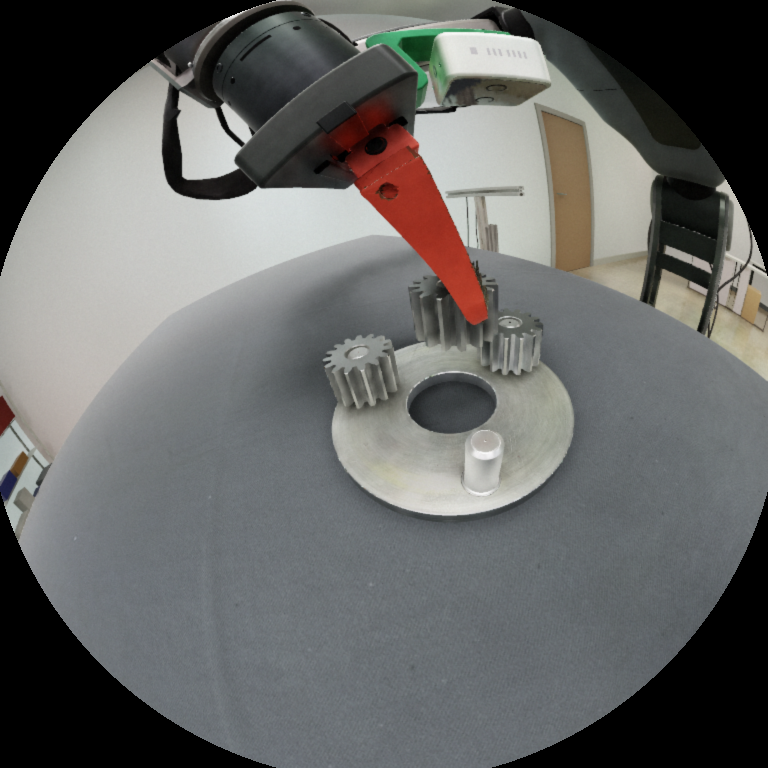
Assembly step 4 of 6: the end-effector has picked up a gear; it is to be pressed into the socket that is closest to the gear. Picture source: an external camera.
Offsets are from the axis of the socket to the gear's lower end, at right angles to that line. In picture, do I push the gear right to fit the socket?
No
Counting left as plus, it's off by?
-5.0 mm
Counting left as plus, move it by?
5.0 mm
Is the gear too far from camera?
Yes
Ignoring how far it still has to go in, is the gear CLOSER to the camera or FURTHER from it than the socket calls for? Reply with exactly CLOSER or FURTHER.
FURTHER
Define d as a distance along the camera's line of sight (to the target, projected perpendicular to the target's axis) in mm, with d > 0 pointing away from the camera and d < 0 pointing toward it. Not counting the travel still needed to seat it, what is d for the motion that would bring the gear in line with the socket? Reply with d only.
-10.6
